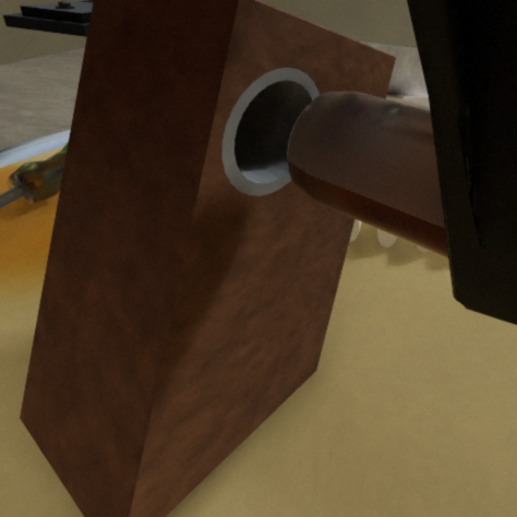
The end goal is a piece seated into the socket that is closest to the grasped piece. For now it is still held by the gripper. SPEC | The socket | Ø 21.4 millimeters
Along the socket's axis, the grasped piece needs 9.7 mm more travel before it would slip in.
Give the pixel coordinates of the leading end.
(314, 138)

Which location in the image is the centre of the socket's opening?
(279, 132)

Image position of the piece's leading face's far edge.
(336, 146)

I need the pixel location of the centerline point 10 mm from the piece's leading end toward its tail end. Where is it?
(360, 154)

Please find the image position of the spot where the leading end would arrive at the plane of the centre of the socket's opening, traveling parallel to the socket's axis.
(276, 123)

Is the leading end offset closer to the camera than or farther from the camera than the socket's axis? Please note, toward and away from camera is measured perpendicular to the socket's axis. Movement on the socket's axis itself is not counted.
Closer

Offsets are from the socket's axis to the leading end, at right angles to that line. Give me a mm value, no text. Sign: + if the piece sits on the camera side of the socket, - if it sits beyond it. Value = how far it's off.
2

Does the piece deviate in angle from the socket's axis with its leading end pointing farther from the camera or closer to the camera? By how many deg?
3 degrees closer

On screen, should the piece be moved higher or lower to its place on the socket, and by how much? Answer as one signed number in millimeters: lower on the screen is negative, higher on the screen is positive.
-1 mm

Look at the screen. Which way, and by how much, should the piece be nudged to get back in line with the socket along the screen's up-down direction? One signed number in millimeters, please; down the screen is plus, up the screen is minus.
+1 mm

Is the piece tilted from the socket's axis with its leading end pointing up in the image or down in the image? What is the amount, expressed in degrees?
1 degree down

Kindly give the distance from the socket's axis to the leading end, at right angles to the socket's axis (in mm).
2
